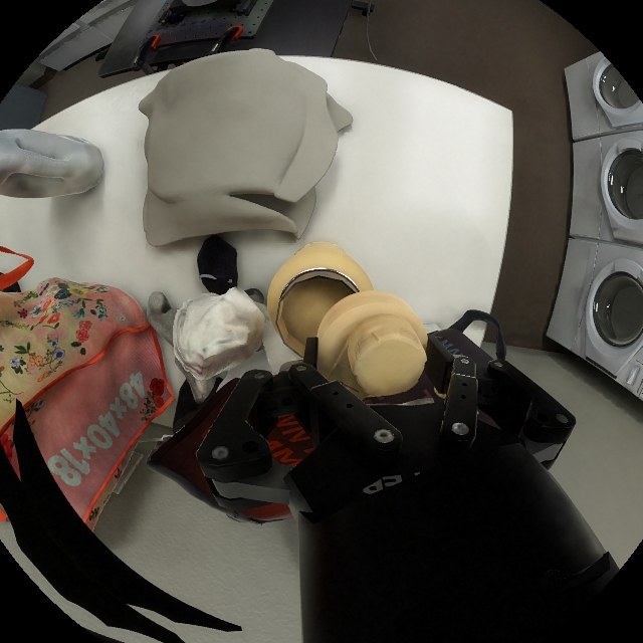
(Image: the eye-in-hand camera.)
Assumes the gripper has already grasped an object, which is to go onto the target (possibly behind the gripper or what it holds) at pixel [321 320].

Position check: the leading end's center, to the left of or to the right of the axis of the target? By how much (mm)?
29.0 mm right
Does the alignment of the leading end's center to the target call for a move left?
yes
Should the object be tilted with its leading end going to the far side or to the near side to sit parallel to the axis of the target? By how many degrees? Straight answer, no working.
9 degrees to the far side
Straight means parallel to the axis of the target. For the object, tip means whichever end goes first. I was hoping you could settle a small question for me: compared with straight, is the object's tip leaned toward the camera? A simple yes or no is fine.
Yes
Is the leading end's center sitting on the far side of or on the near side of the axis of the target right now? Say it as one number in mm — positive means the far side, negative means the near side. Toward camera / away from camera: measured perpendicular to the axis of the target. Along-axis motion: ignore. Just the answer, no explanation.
15.7
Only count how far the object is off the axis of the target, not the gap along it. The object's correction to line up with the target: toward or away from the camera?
Toward
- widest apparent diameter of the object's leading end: 103 px
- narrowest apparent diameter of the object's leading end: 86 px
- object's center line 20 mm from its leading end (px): (374, 356)
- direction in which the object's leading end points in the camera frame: [-0.02, -0.46, 0.89]
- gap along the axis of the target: 11.2 mm
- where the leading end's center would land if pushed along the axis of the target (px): (366, 332)
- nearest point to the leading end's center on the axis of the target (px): (321, 326)
